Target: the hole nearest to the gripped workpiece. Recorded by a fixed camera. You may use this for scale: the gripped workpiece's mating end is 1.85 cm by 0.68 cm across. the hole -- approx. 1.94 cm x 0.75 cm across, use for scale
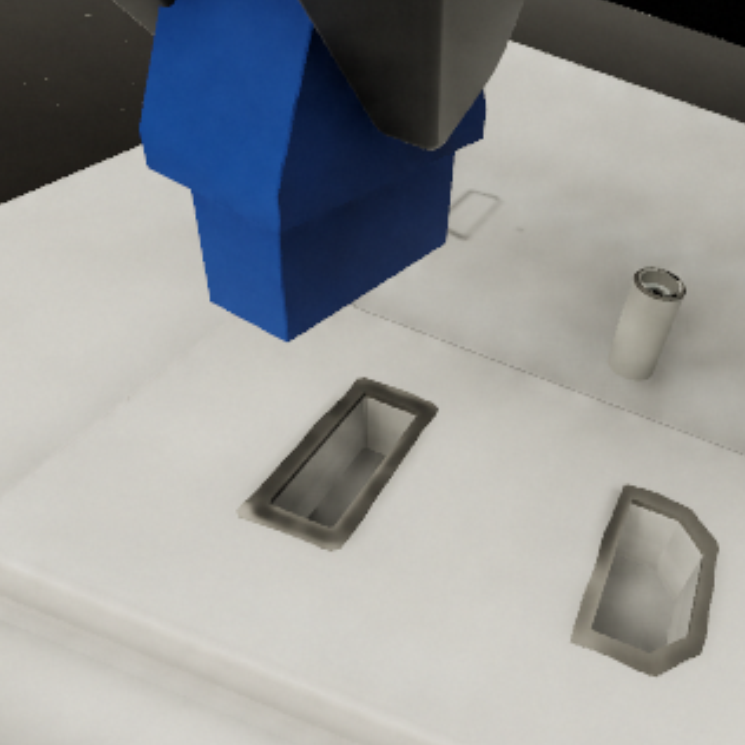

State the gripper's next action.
Turn the gripped workpiece 10 degrees counterclockwise, as seen from its rear end. Shift the gripped workpiece 0.6 mm right and 6.7 mm farther from the camera. Then slide it straight in.
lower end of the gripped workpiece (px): (341, 268)
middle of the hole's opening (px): (350, 453)
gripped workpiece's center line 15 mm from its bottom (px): (338, 69)
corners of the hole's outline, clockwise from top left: (364, 390), (419, 412), (332, 529), (266, 503)
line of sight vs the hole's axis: 41 degrees
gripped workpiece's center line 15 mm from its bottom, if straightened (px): (339, 71)
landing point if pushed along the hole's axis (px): (344, 501)
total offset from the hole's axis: 6.7 mm
